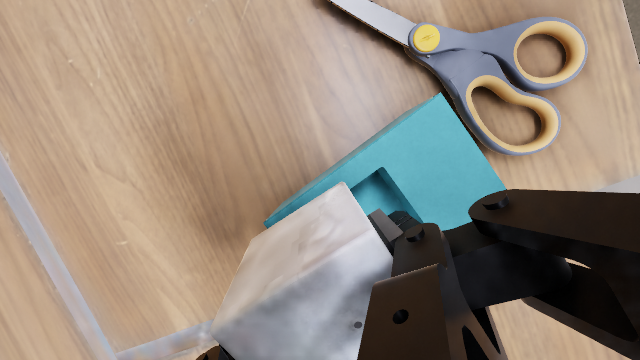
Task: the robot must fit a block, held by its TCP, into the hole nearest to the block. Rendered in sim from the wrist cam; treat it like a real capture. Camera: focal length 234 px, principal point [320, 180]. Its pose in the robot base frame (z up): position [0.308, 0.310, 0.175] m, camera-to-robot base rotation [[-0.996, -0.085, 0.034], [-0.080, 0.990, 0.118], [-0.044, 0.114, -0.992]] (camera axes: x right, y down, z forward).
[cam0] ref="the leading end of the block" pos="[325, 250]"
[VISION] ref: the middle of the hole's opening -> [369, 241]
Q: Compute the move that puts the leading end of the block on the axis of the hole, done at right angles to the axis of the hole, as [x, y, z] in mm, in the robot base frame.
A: [-22.7, -4.7, 0.0]
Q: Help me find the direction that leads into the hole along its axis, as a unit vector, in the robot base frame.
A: [0.00, 0.00, -1.00]
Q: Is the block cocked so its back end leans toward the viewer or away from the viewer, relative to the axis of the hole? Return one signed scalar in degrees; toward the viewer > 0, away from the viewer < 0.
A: -8
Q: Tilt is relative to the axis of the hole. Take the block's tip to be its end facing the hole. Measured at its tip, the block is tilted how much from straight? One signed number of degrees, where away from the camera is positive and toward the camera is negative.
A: -8°
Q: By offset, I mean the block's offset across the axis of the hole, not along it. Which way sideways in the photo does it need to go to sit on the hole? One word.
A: right
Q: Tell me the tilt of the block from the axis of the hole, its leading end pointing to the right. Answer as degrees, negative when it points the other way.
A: -4
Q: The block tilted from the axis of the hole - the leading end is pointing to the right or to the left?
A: left
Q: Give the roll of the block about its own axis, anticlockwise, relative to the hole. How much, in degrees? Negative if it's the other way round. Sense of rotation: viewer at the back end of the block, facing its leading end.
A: -4
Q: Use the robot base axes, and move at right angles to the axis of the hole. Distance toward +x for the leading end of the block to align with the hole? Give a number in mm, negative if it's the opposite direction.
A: -22.7
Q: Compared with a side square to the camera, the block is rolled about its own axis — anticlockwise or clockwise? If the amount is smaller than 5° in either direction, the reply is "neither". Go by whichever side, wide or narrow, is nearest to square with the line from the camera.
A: anticlockwise
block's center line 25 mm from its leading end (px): [330, 283]
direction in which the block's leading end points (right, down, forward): [-0.06, -0.24, 0.97]
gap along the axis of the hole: 6.5 mm
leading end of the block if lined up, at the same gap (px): [371, 246]
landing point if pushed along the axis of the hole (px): [326, 245]
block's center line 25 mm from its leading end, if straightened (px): [324, 276]
